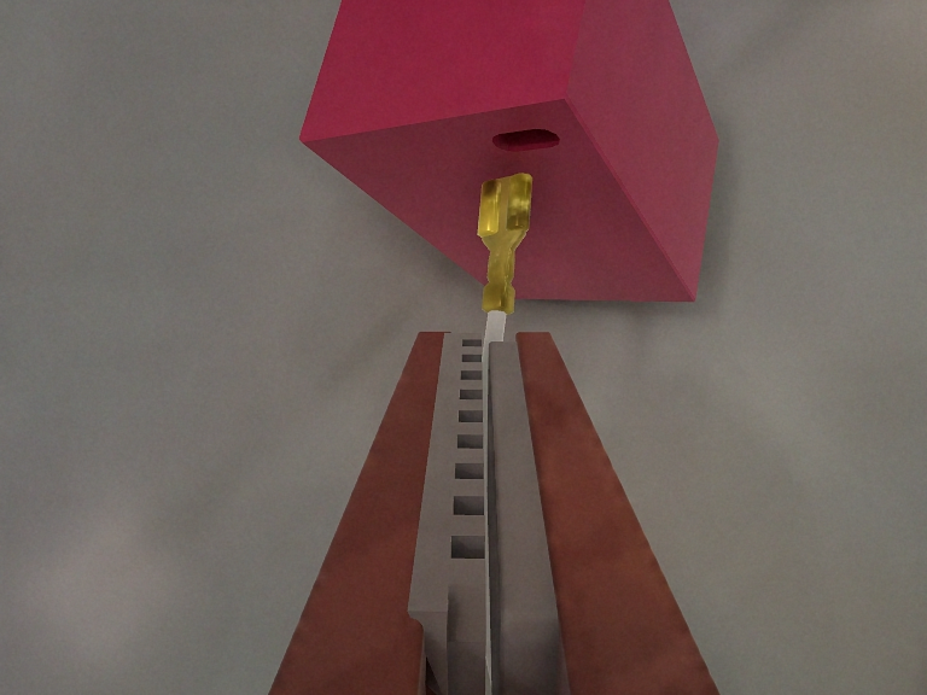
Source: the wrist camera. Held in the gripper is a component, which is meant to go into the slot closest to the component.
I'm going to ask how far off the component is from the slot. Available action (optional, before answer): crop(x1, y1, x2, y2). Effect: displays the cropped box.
crop(350, 120, 630, 400)
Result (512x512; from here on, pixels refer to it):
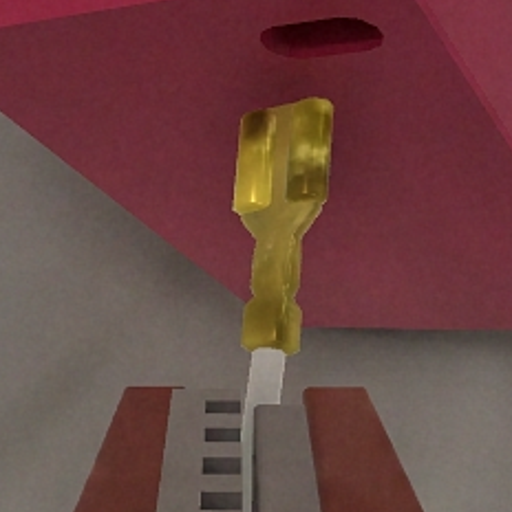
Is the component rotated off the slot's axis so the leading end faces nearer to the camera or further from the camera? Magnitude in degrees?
1° further
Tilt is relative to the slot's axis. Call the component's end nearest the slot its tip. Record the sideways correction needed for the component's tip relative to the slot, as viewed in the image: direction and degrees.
Right, 10°
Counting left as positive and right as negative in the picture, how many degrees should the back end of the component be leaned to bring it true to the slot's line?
10°
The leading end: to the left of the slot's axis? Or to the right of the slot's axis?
Left
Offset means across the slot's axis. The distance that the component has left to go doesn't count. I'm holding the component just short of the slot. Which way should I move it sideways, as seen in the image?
Right.
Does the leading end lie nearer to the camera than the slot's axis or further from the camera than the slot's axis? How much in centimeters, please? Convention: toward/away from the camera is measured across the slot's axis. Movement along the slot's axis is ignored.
0.67 cm further
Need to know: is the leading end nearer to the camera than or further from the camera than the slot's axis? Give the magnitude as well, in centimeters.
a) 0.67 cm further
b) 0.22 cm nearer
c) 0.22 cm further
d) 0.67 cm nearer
a
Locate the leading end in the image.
(286, 104)
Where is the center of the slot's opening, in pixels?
(320, 38)
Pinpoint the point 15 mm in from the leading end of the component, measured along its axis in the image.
(280, 303)
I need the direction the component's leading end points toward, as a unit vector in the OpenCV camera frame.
[0.05, -0.97, 0.24]
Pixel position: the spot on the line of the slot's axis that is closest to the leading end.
(315, 59)
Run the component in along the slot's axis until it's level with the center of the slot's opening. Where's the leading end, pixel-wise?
(290, 84)
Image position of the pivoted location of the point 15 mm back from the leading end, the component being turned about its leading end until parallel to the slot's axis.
(241, 300)
